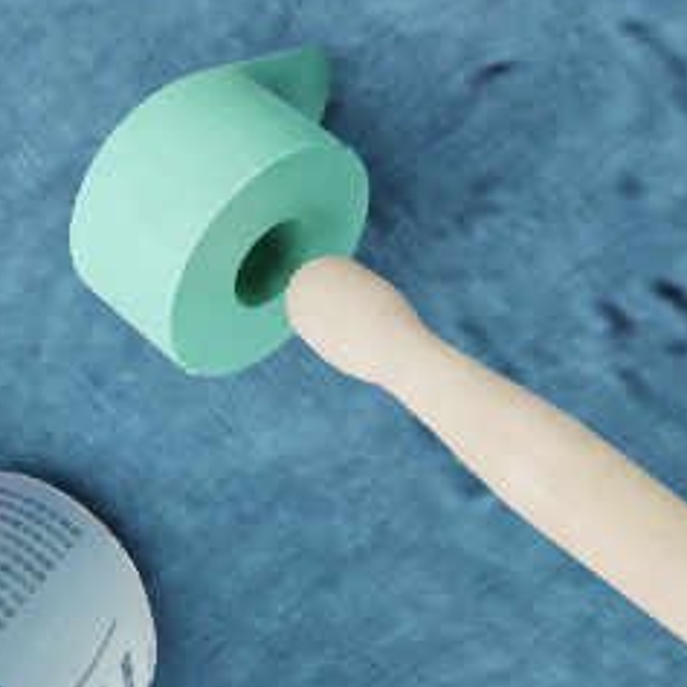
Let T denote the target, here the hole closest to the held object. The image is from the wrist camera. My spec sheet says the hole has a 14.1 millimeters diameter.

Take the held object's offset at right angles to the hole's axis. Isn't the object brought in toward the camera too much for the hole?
No

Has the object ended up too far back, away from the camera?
Yes

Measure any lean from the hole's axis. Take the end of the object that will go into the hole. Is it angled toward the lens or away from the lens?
Toward the lens

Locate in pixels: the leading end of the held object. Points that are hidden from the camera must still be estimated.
x=298, y=276

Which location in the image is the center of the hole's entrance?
x=273, y=263

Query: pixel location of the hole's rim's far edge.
x=293, y=279

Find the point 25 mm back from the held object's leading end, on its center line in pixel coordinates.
x=433, y=379

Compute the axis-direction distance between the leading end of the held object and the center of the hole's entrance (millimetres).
4

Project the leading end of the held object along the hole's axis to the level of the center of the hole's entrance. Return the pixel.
x=280, y=262

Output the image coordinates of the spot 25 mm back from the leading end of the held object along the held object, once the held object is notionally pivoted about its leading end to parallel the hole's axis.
x=425, y=375
